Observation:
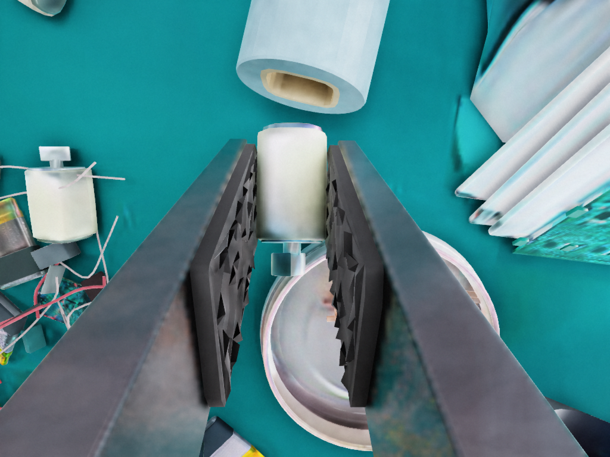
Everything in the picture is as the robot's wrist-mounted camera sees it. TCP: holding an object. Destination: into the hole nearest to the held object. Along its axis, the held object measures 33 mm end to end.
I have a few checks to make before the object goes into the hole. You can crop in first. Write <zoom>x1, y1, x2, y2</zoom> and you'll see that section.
<zoom>50, 0, 430, 380</zoom>
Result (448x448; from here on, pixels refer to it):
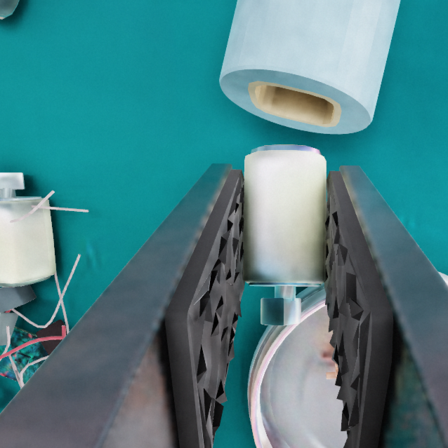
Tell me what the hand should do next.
Swing the object's rear end 12° left and 5° to the far side, pivoting on its leading end. Shift the object 8 mm to the far side. Then push it straight in.
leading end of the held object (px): [285, 154]
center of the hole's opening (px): [295, 106]
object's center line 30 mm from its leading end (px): [284, 309]
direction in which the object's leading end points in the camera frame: [0.01, -1.00, 0.06]
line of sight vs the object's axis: 72°
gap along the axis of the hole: 12 mm
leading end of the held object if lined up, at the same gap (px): [282, 162]
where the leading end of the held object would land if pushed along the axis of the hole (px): [300, 93]
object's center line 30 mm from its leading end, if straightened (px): [251, 304]
